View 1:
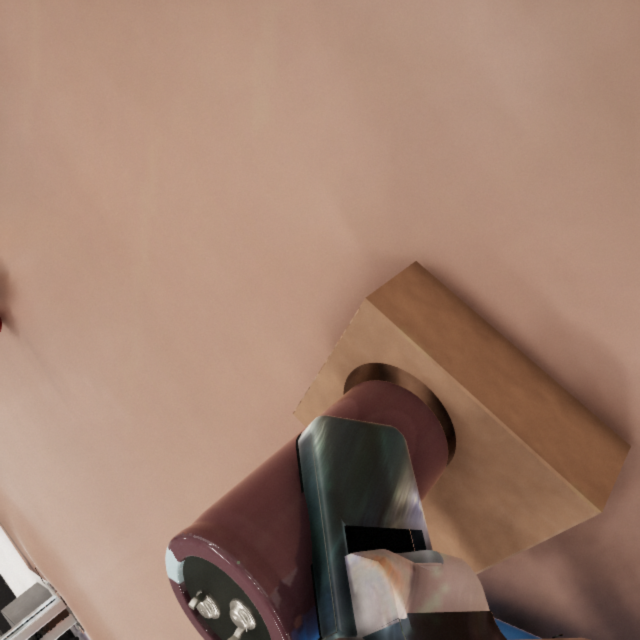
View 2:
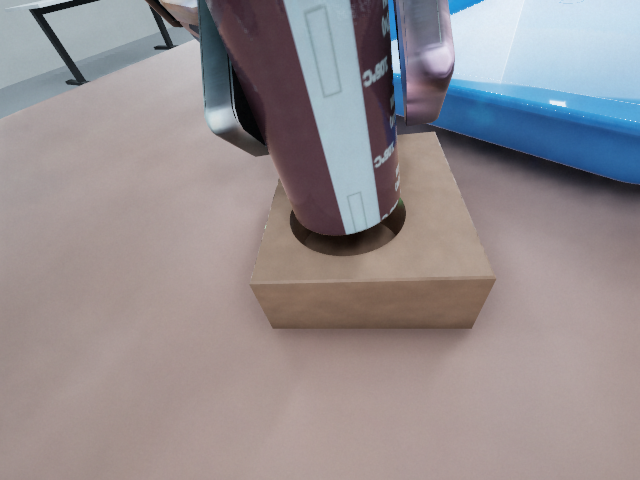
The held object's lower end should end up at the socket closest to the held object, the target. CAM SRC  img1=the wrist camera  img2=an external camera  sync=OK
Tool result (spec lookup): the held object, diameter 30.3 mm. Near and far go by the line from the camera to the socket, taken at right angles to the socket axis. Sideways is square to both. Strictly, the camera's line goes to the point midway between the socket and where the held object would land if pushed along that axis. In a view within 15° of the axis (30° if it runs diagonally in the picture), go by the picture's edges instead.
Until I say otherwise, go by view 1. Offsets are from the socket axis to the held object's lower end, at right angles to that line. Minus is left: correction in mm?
-1.7 mm

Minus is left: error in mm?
1.7 mm

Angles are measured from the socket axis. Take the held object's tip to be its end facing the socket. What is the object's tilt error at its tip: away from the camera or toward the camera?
The tip is off by 6° away from the camera.

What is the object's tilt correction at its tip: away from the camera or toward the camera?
The tip needs 6° toward the camera.

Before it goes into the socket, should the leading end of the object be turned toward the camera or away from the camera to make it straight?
toward
